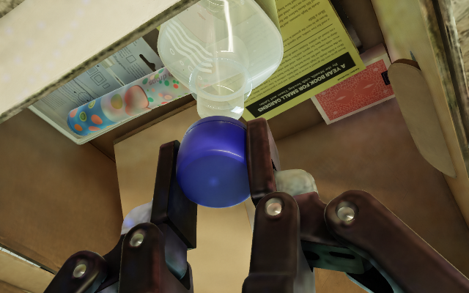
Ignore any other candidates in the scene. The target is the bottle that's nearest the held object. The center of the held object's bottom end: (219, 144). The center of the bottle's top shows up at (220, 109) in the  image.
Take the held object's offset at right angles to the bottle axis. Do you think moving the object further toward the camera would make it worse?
Yes
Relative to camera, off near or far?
Near
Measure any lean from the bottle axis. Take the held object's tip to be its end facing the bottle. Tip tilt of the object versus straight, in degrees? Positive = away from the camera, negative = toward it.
+8.5°
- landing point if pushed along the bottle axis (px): (220, 86)
